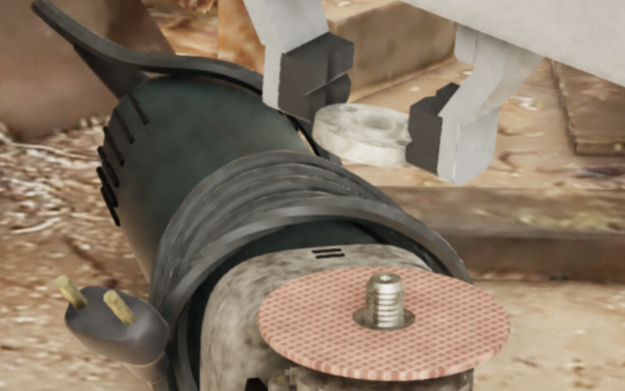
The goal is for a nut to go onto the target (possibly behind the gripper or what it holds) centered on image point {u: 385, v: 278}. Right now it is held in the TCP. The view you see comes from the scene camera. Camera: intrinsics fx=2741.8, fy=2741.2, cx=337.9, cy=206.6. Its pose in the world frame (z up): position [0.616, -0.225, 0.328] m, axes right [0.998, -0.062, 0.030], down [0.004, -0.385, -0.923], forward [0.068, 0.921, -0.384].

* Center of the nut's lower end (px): (371, 144)
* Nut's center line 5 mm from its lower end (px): (375, 125)
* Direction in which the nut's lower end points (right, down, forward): [-0.18, 0.92, 0.36]
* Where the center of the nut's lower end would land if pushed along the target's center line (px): (367, 276)
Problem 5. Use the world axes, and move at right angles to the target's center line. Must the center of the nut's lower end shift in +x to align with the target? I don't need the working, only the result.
Yes
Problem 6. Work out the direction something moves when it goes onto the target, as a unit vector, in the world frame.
[0.00, 0.00, -1.00]
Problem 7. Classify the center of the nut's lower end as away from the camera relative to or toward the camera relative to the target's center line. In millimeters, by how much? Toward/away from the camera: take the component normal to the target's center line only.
1 mm away
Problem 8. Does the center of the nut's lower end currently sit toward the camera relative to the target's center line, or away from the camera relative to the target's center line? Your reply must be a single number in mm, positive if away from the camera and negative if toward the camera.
1
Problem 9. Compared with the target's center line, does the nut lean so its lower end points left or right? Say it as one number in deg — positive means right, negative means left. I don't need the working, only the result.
-8
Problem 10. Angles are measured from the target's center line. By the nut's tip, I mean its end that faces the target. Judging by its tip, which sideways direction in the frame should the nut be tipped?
Right
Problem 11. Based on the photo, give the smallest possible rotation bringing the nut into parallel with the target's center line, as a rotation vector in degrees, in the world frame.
[1, -9, 0]
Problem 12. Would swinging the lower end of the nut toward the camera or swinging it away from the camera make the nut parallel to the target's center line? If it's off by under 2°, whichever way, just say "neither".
neither
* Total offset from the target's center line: 5 mm
